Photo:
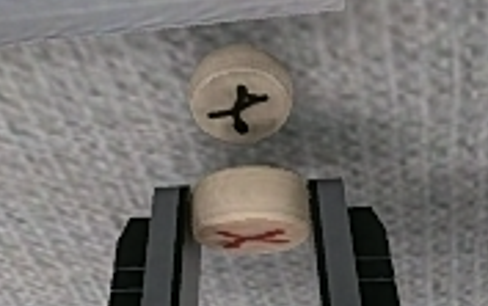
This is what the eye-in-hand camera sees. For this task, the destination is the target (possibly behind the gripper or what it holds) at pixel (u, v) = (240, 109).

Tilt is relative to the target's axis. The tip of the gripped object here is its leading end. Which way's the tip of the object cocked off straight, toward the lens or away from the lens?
Toward
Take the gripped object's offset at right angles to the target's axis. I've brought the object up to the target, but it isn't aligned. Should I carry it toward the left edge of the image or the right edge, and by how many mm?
The left edge, 2.1 mm
